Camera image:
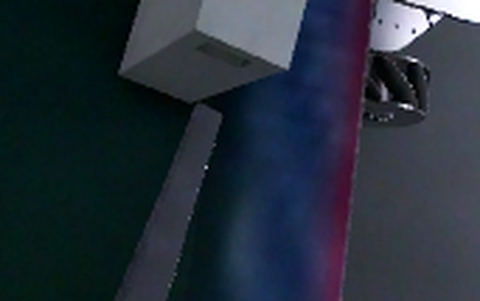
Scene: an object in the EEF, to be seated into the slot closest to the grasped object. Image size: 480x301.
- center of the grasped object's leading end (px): [209, 109]
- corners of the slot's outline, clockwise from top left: [193, 48], [206, 42], [254, 62], [239, 68]
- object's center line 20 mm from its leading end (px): [179, 192]
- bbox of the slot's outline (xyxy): [193, 42, 254, 68]
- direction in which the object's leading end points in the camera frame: [0.36, -0.93, 0.11]
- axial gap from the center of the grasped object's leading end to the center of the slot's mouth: 11.7 mm
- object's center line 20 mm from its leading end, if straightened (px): [186, 194]
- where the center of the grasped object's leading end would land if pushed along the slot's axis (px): [223, 61]

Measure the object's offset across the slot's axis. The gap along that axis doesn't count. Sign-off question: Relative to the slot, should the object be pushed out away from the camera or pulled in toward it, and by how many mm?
In toward the camera, 3.4 mm

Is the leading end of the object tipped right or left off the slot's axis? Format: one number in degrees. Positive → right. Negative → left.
4

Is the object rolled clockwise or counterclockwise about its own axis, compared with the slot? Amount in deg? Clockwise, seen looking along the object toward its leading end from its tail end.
Unclear from this view: probably between 25° clockwise and 6° counterclockwise. A closer look or another angle would help.
